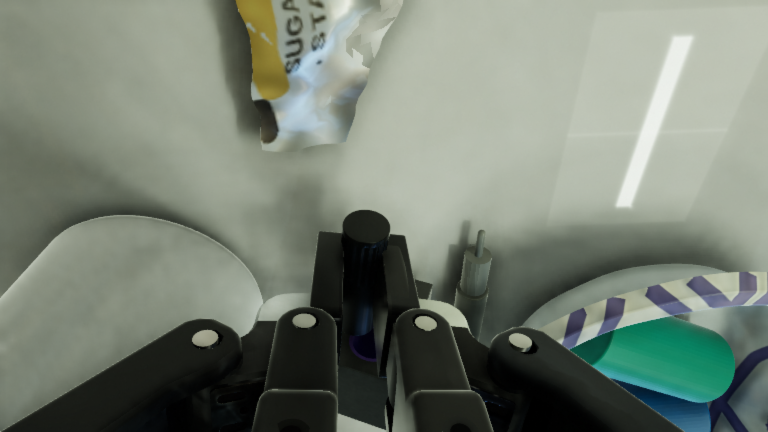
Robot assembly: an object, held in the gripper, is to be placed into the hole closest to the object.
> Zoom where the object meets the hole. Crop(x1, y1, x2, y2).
crop(270, 190, 490, 410)
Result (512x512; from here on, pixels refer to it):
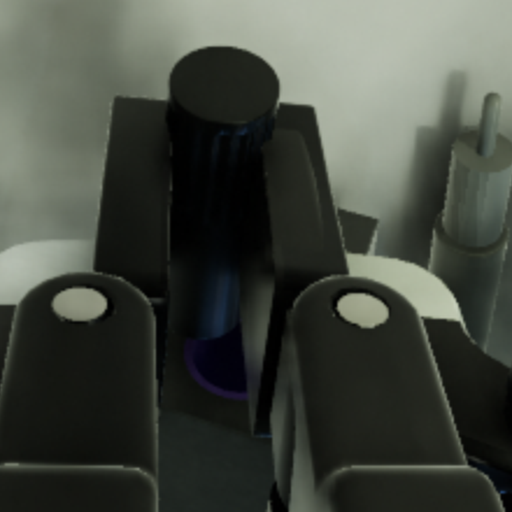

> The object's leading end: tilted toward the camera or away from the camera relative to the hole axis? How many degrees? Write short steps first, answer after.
If it were straight, the object would be seen about 39° from end-on
It's seen about 35° from end-on
Its back end leans 39 - 35 = 4° toward the camera, so its leading end points away from the camera
=> Away, 4°

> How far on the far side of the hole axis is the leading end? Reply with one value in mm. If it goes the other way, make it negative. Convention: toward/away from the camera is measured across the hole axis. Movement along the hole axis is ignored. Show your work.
Leading end at [200, 301], hole at [240, 350]
Gap along the axis ≈ 4.6 mm
Pushed straight in, it lands at [199, 322]
Its miss has a component of 27.1 px away from the camera
Scale that way ≈ 5.94 px/mm
Offset = 27.1 / 5.94 = 4.6 mm
=> 4.6

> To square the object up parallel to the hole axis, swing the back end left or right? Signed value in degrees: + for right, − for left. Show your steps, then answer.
Leading end at [200, 301]
30 mm back along its center line: [216, 154]
If it were straight, that would be at [203, 141]
The difference has a component of 14.4 px right
At about 8.36 px/mm, that's 14.4 / 8.36 = 1.7 mm
Its back end leans asin(1.7 / 30) = 3° that way, so its leading end points left
=> -3

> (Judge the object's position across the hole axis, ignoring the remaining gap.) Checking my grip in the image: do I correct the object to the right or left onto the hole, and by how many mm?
Right, 5.8 mm

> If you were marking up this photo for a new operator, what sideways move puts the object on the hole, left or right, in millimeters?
Right, 5.8 mm

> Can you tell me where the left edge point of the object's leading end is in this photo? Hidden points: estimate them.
[154, 298]

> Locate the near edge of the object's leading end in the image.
[197, 341]

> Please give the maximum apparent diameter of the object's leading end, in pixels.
92 px

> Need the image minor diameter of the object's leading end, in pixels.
77 px

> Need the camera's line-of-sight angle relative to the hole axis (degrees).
37°

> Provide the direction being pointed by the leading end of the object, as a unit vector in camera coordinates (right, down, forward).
[-0.11, 0.73, 0.68]
